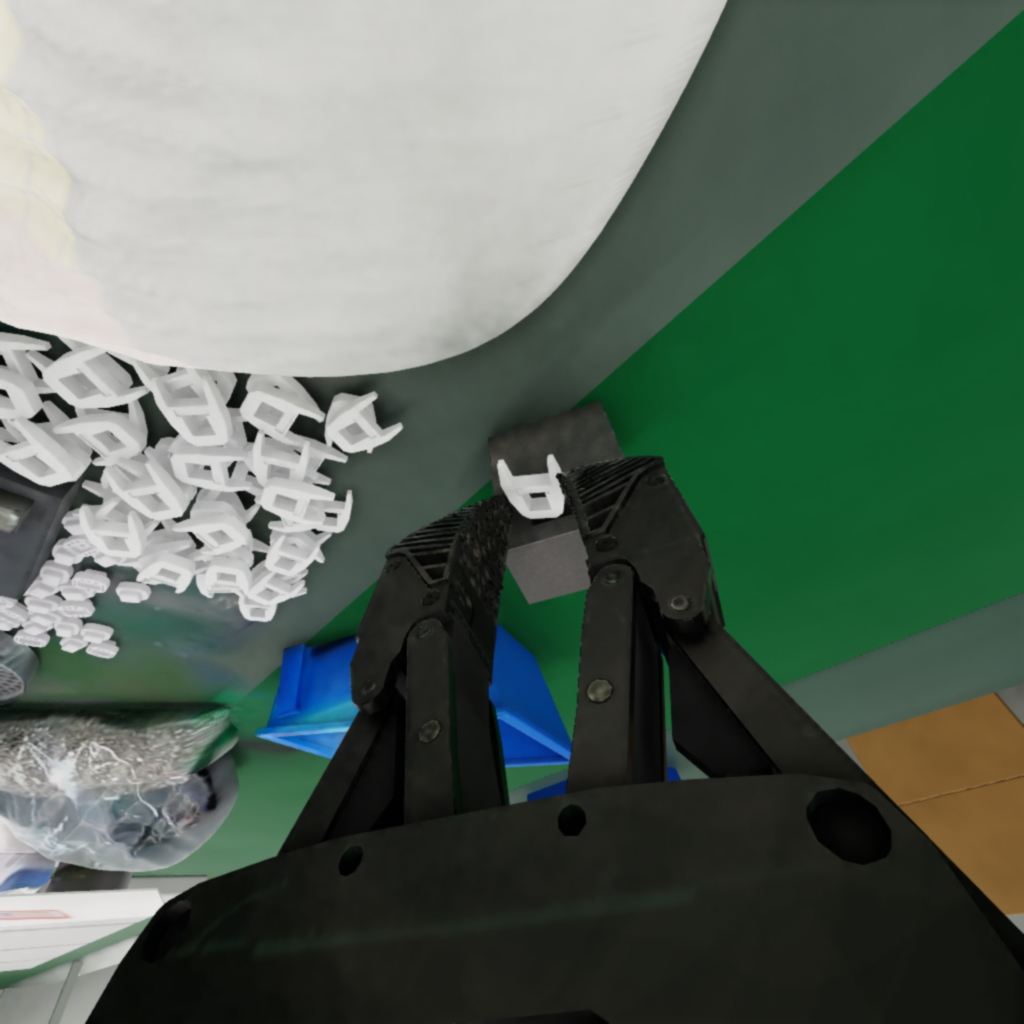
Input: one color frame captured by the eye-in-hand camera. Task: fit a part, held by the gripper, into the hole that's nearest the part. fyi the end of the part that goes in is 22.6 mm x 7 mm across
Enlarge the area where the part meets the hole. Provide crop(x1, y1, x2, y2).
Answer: crop(480, 430, 620, 570)
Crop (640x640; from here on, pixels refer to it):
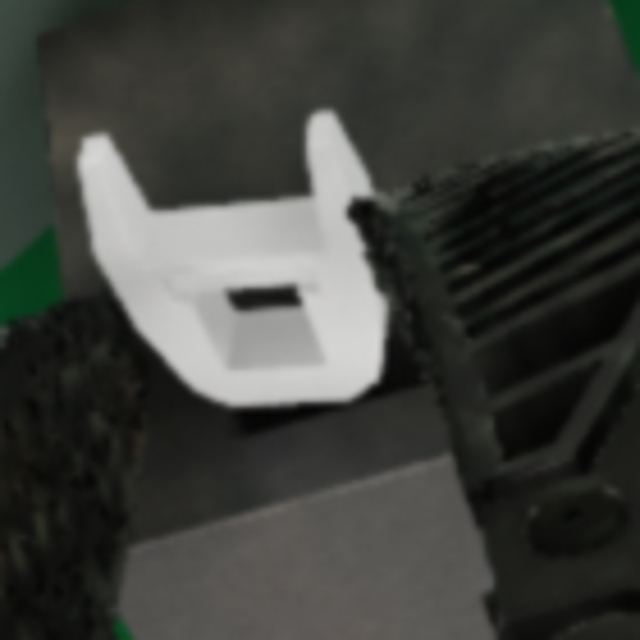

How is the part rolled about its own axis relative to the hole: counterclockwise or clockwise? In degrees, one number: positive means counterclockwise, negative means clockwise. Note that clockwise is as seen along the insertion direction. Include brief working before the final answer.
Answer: Across its leading end, its midline runs from (218, 380) to (375, 371)
Matched to the hole, that would run from (218, 398) to (374, 352)
So it's rolled about 17° clockwise
=> -17

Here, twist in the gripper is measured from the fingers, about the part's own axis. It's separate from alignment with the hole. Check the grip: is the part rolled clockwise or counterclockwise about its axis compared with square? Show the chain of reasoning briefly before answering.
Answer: Across its leading end, its midline runs from (218, 380) to (375, 371)
Square in the fingers, that would run from (218, 398) to (374, 353)
So it's rolled about 16° clockwise
=> clockwise

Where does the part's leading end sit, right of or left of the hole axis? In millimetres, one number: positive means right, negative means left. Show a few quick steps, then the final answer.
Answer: Leading end at (296, 375), hole at (352, 364)
Gap along the axis ≈ 1.5 mm
Pushed straight in, it lands at (300, 386)
Its miss has a component of 57.0 px left
Scale that way ≈ 11.12 px/mm
Offset = 57.0 / 11.12 = 5.1 mm
=> -5.1

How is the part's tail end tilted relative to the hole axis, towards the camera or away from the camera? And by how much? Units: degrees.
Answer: towards, 4 deg

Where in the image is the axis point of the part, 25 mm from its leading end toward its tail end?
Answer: (219, 193)

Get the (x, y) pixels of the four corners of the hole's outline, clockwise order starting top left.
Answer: (213, 365), (477, 286), (500, 362), (226, 443)

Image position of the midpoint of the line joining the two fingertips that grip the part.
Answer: (233, 241)

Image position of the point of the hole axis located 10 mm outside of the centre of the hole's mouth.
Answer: (325, 290)

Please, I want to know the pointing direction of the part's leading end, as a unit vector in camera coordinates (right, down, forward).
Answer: [0.30, 0.59, 0.75]

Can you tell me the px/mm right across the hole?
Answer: 11.1

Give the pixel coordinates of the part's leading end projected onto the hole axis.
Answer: (348, 353)
